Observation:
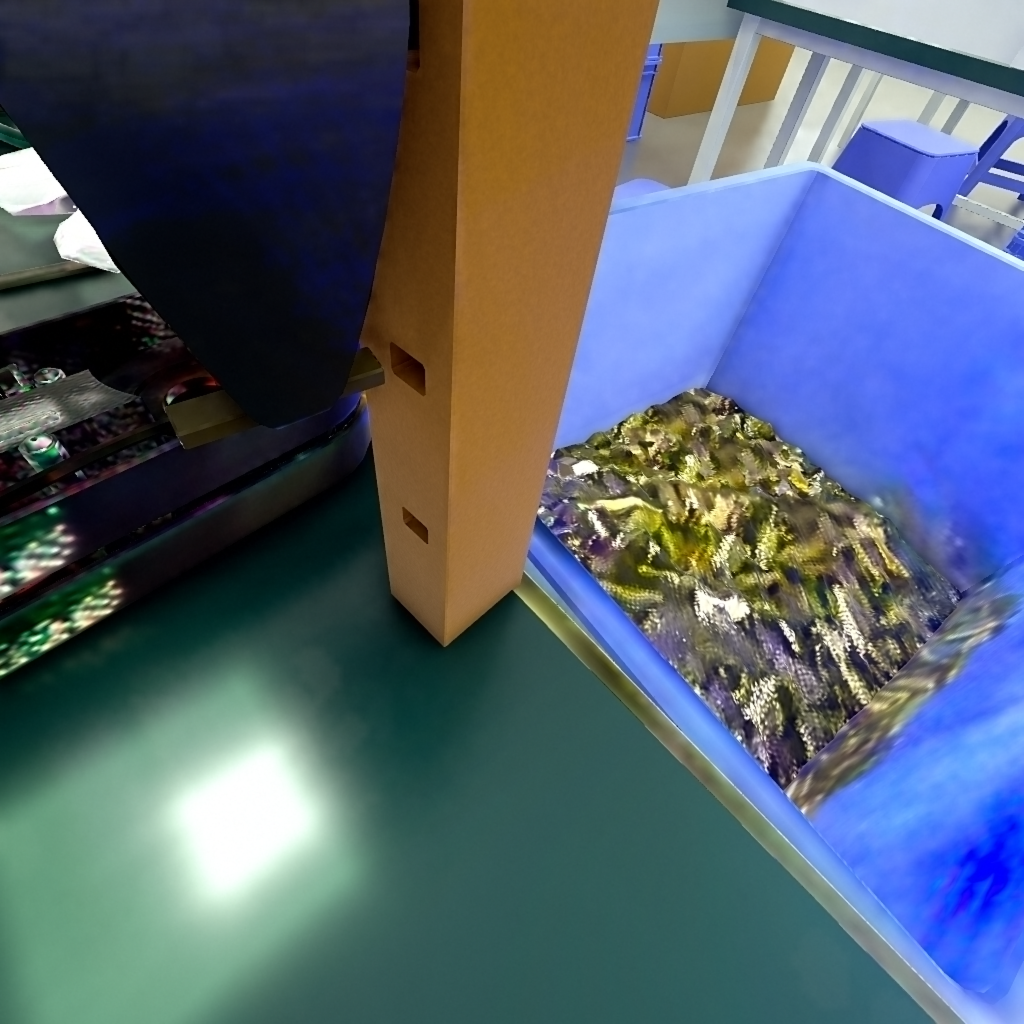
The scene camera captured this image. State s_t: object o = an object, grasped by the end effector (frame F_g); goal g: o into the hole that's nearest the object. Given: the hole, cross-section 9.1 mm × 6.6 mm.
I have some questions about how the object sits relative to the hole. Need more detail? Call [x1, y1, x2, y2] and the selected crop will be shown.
[150, 250, 470, 570]
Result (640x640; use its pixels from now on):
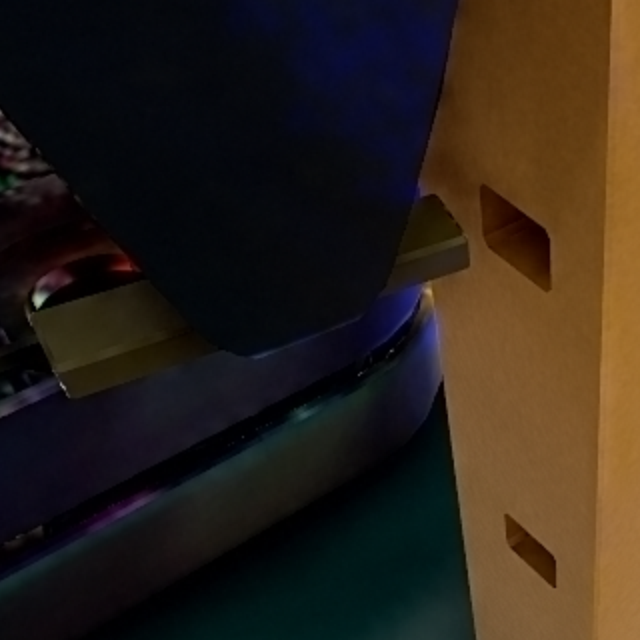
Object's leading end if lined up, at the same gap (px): [461, 264]
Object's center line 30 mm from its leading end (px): [48, 357]
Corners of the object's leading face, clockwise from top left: [435, 188], [470, 236], [472, 270], [438, 223]
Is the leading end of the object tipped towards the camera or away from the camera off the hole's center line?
Towards
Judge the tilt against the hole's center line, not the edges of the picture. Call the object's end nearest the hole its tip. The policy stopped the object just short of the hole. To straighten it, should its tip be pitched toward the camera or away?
Its tip should be pitched away from the camera.
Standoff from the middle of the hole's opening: 6 mm
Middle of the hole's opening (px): [515, 238]
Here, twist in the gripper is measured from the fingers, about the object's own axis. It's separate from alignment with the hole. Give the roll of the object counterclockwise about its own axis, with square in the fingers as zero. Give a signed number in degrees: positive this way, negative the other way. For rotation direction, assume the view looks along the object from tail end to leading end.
-16.9
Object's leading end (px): [454, 229]
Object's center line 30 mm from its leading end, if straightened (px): [79, 402]
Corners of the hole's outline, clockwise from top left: [478, 179], [550, 232], [551, 296], [483, 244]
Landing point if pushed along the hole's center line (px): [509, 204]
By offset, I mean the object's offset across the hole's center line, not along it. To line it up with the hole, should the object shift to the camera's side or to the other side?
the other side
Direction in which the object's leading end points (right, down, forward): [0.82, -0.40, 0.41]
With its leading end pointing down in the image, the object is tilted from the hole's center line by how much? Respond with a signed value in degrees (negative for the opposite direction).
6.8
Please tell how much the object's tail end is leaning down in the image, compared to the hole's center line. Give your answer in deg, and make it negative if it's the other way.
-6.8
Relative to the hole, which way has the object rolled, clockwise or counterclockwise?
Clockwise
